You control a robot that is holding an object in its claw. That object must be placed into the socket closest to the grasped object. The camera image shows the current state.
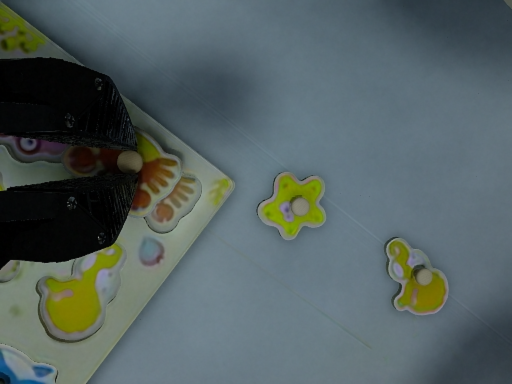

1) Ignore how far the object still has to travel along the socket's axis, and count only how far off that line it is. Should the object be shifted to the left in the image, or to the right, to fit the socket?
It should be shifted to the right.
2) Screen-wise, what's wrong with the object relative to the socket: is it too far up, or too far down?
It's too far up on the screen.
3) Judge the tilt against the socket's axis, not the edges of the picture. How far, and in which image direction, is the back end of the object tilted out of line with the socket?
11° to the right
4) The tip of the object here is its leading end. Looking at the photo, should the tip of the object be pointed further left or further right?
It should be pointed further right.
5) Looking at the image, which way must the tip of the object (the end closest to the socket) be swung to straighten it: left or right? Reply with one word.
right
